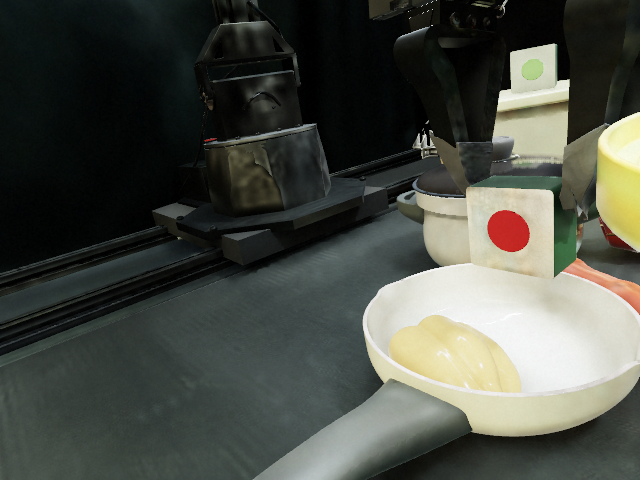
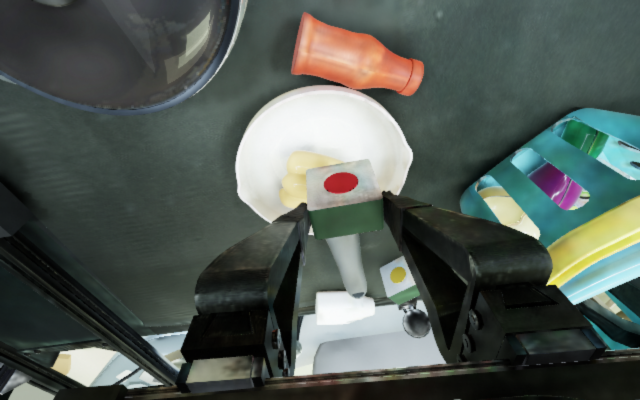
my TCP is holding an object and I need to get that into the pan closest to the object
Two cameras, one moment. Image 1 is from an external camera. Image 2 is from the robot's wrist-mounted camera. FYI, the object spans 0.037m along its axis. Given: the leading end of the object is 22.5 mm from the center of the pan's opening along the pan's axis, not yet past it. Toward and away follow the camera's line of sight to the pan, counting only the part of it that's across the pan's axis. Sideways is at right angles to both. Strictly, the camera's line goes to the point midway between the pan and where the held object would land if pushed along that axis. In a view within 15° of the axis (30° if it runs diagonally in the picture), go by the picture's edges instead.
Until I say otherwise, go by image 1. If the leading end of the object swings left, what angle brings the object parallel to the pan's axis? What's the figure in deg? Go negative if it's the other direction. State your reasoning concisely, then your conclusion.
Leading end at (521, 263)
30 mm back along its center line: (519, 197)
If it were straight, that would be at (519, 197)
The difference has a component of 0.4 px left
At about 2.62 px/mm, that's 0.4 / 2.62 = 0.2 mm
Its back end leans asin(0.2 / 30) = 0° that way
So: 0
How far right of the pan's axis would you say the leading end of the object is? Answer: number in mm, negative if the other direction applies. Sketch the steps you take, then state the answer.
Leading end at (521, 263), pan at (488, 313)
Gap along the axis ≈ 22.5 mm
Pushed straight in, it lands at (522, 308)
Its miss has a component of 34.5 px right
Scale that way ≈ 2.37 px/mm
Offset = 34.5 / 2.37 = 14.6 mm
So: 14.6
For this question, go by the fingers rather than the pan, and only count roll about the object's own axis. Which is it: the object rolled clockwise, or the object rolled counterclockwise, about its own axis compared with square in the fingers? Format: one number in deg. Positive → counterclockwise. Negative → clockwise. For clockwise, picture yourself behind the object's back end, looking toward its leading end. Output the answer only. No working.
4
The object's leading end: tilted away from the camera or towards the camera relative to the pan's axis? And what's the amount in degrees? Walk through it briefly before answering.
Leading end at (521, 263)
30 mm back along its center line: (519, 197)
If it were straight, that would be at (519, 197)
The difference has a component of 0.2 px away from the camera
At about 0.63 px/mm, that's 0.2 / 0.63 = 0.3 mm
Its back end leans asin(0.3 / 30) = 1° that way, so its leading end points towards the camera
So: towards, 1°
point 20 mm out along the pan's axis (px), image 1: (486, 273)
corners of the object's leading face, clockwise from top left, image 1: (471, 264), (495, 249), (576, 262), (554, 280)
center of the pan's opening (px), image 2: (323, 175)
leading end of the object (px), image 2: (339, 178)
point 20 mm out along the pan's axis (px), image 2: (325, 193)
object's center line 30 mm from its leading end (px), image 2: (345, 211)
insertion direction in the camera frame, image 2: [-0.07, -0.64, 0.77]
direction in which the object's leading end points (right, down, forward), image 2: [-0.06, -0.63, 0.77]
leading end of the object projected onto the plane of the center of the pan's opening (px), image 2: (335, 158)
